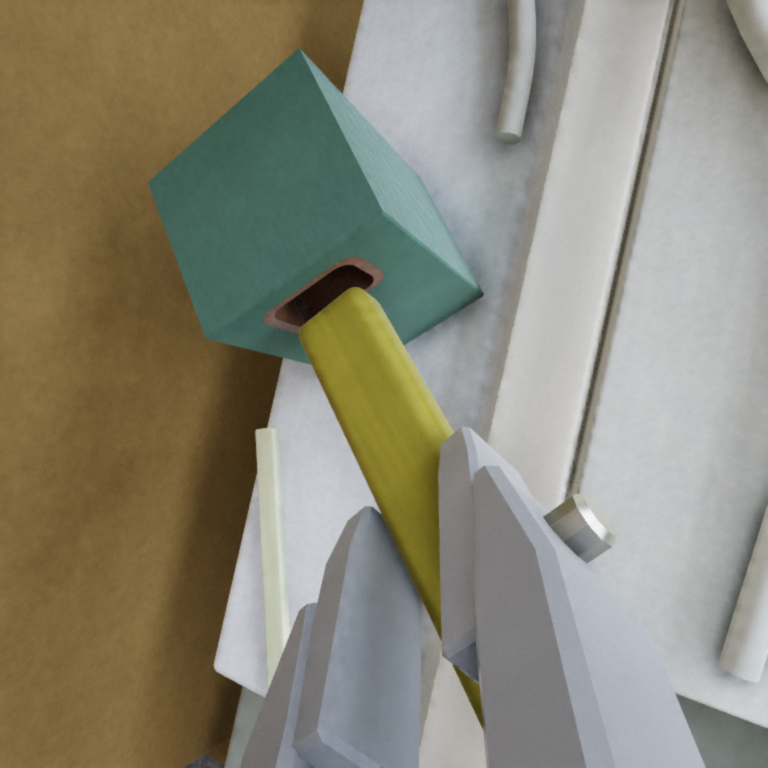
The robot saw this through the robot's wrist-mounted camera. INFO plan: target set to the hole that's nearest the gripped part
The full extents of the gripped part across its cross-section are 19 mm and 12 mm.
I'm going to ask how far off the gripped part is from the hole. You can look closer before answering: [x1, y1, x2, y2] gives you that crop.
[90, 190, 540, 640]
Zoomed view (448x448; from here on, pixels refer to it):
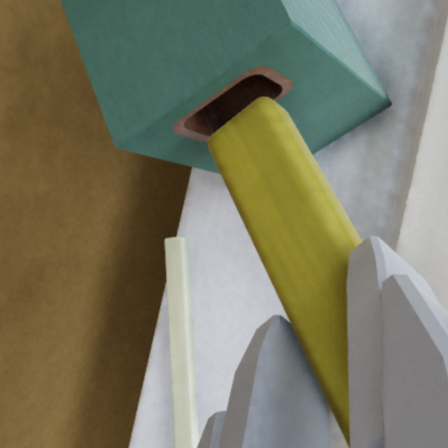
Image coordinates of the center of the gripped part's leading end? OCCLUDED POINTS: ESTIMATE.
(244, 122)
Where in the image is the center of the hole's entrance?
(233, 107)
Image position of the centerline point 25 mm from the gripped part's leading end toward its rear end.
(288, 206)
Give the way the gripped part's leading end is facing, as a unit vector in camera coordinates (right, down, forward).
[-0.41, -0.78, 0.48]
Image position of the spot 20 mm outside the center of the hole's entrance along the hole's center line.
(266, 179)
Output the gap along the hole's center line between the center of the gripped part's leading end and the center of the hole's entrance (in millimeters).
5
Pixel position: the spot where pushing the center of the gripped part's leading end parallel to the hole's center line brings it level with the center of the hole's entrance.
(236, 105)
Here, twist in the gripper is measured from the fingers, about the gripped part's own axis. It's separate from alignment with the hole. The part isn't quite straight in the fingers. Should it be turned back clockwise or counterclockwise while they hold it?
It should be turned back counterclockwise, 8 degrees.
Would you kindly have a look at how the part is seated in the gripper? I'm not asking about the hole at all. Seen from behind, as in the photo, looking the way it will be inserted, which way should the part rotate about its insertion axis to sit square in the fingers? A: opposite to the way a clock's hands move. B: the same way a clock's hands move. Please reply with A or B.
A
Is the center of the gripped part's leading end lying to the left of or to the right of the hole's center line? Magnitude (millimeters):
1 mm right
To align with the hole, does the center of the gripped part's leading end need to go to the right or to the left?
Left
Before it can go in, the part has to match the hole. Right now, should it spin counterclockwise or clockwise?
counterclockwise
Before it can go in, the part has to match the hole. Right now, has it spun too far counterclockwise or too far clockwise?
clockwise
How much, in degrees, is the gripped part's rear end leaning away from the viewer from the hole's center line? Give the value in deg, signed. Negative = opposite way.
-11
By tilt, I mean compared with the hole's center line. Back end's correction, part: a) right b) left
b
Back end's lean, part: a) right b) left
a
